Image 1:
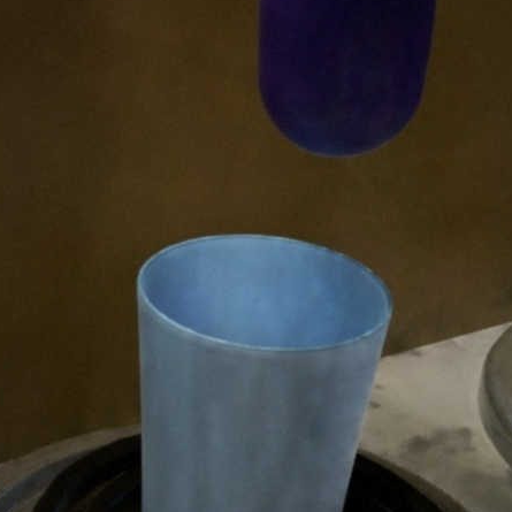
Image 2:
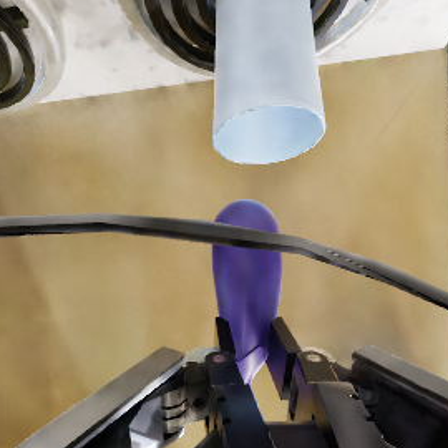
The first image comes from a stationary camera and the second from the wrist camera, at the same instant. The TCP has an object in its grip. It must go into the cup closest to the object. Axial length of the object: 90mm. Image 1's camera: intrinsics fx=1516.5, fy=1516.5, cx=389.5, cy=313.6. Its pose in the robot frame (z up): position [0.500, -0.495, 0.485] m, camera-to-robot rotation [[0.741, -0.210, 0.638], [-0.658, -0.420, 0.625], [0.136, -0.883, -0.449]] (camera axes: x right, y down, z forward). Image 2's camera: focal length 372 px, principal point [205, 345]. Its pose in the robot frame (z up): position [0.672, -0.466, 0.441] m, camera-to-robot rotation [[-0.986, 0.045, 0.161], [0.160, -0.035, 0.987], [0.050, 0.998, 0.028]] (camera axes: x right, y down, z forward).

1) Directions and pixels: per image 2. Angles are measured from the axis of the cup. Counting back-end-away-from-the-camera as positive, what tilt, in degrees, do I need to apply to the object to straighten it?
-6 degrees
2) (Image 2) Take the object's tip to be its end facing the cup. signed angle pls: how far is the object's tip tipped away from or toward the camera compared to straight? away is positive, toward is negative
-6°
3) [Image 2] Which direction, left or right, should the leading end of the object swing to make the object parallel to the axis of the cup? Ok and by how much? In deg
left, 1°
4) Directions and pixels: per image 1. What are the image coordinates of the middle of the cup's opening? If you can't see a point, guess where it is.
[266, 288]
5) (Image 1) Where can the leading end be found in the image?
[335, 155]
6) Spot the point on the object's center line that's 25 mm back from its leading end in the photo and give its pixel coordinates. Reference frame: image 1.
[343, 21]
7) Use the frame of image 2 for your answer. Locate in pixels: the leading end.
[243, 200]
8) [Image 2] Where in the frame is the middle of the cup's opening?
[267, 138]
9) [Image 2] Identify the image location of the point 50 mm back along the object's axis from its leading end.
[247, 313]
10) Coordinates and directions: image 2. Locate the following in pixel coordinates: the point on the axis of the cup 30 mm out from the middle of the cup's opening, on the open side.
[270, 207]
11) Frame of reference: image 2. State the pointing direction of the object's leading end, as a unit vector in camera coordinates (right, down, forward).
[-0.06, -0.99, -0.13]
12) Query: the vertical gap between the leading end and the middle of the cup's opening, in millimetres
26 mm
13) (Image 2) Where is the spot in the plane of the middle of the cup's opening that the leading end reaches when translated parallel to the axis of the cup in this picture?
[240, 141]
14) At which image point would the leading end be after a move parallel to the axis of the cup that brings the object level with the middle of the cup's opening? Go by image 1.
[319, 278]
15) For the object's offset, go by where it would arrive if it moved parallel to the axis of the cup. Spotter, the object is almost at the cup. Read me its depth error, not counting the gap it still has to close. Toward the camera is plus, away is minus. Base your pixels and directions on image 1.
-7 mm
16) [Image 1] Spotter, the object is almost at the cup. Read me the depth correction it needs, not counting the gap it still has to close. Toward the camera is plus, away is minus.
+7 mm
